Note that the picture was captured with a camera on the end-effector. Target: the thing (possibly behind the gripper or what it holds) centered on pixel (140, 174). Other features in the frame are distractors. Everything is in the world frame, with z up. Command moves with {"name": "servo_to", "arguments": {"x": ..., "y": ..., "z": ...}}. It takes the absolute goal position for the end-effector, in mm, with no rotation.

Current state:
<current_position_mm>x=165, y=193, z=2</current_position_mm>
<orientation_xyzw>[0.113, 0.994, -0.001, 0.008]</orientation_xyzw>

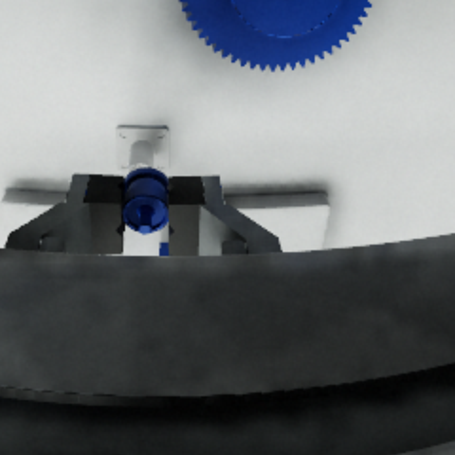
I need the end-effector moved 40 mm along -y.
{"name": "servo_to", "arguments": {"x": 165, "y": 153, "z": 2}}
